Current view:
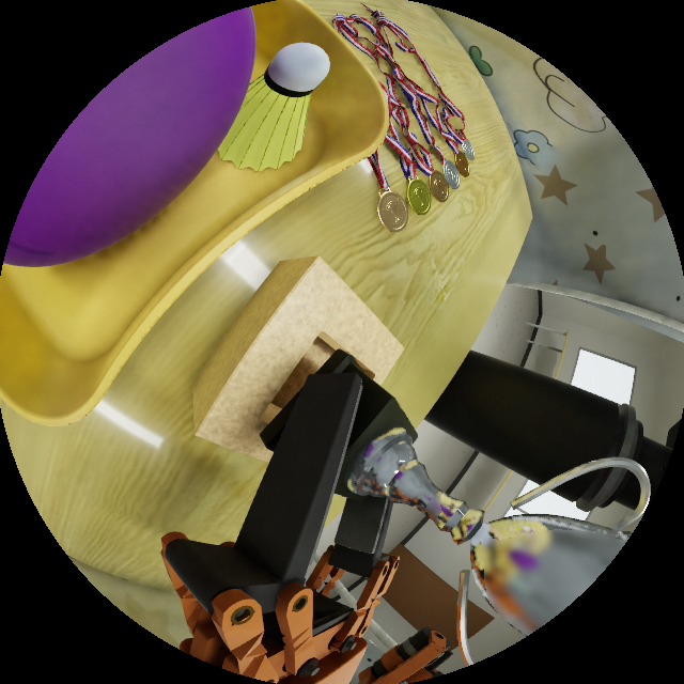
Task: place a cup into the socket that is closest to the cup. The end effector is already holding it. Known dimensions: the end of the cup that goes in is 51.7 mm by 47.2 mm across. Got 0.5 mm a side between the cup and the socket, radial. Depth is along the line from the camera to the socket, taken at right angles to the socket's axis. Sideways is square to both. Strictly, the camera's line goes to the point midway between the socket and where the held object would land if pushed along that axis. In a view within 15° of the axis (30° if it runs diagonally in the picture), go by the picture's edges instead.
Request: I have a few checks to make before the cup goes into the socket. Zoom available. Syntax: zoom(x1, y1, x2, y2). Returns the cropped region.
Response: zoom(180, 260, 590, 670)
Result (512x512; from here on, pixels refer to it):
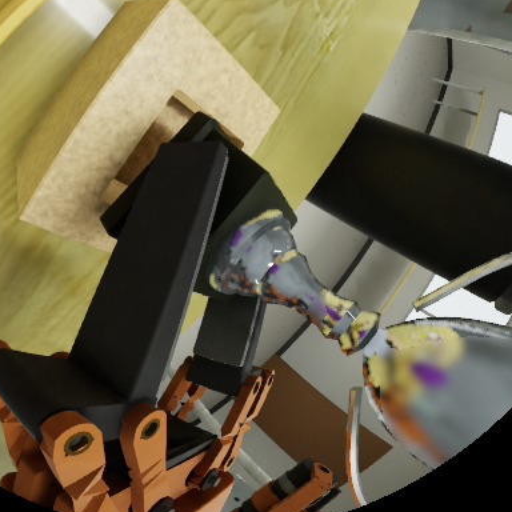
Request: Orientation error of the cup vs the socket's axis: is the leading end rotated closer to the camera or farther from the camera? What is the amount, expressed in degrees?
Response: closer, 5°
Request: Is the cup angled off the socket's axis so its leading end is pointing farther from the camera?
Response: no
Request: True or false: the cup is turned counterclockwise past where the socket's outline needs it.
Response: False
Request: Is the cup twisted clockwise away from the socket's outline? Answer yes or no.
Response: Yes
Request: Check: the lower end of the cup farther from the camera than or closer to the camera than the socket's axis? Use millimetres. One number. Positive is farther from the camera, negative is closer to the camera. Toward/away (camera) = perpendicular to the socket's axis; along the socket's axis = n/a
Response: -1
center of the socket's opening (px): [179, 170]
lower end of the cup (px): [183, 195]
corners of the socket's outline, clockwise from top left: [177, 87], [245, 143], [182, 232], [99, 199]
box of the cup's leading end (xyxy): [97, 108, 247, 258]
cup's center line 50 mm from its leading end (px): [281, 277]
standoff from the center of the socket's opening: 13 mm
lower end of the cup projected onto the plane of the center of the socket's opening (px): [168, 180]
